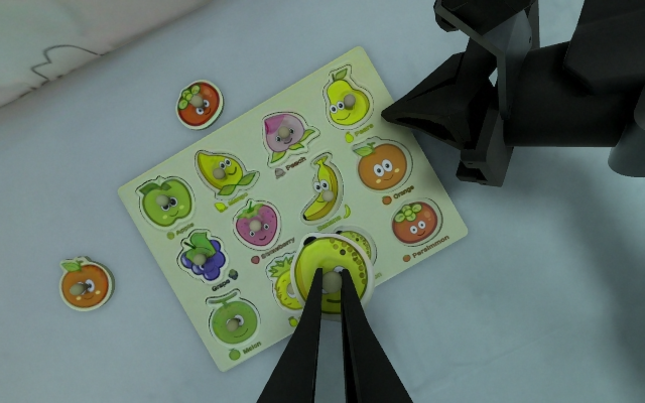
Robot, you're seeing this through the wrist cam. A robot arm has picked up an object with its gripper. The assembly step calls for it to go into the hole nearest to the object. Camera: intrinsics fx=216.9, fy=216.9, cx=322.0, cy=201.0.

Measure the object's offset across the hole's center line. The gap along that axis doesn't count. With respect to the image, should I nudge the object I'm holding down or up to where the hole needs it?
down
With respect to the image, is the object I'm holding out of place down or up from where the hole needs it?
up
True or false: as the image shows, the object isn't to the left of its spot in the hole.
False
